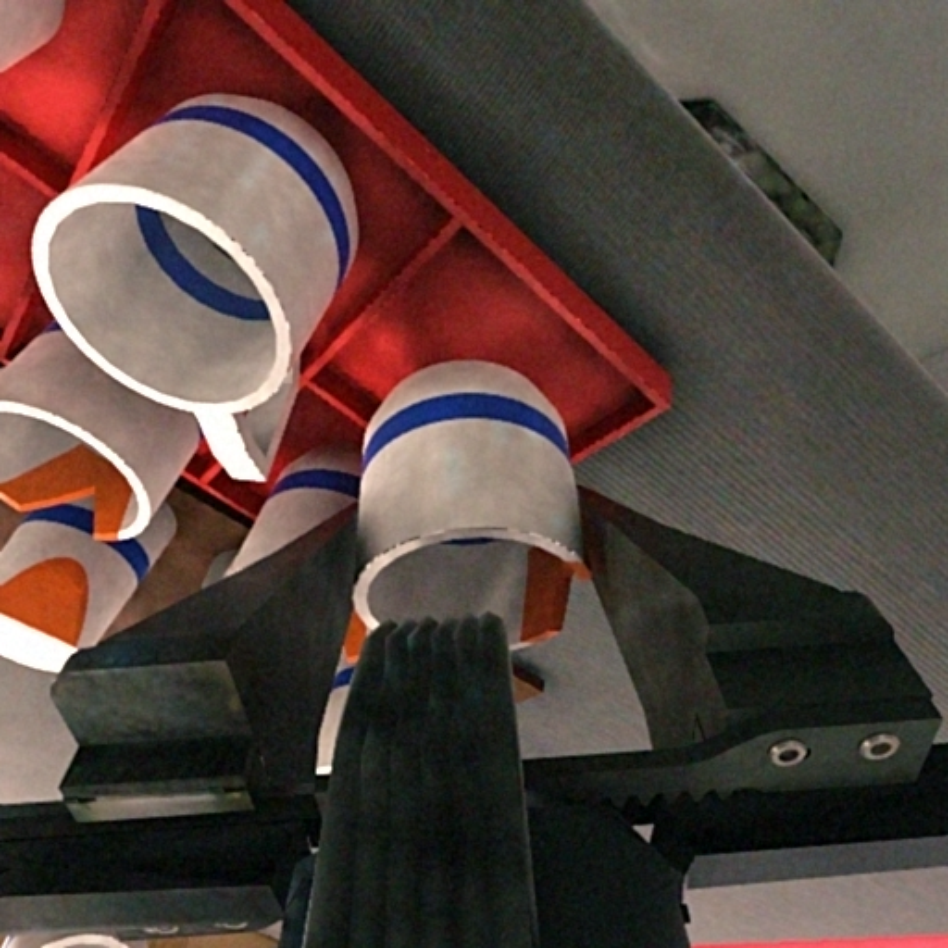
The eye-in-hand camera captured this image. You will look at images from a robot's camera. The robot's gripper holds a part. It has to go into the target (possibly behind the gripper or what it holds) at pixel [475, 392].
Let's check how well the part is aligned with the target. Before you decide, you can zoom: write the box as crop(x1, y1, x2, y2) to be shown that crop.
crop(190, 80, 740, 630)
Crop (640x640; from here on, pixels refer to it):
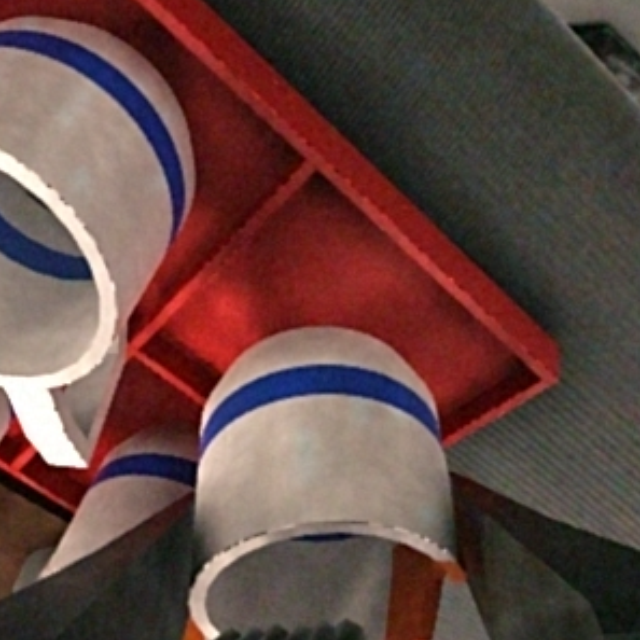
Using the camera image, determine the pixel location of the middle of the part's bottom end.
(318, 401)
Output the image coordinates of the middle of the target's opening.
(331, 364)
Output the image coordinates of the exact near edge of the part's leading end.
(340, 325)
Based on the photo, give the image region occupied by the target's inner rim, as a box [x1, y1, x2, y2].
[137, 167, 543, 501]
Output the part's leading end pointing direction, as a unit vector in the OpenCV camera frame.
[-0.05, -0.75, 0.66]
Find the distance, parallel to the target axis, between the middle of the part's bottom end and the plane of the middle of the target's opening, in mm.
14.4 mm
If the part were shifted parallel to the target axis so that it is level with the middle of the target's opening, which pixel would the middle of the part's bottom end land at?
(329, 365)
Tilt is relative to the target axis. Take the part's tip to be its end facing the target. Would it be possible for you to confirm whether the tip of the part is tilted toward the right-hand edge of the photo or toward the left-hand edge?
It is tilted toward the left-hand edge.
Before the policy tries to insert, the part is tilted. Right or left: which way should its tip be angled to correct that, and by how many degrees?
Right, 14 degrees
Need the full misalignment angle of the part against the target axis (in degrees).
14
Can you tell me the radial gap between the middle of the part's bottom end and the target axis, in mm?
0.8
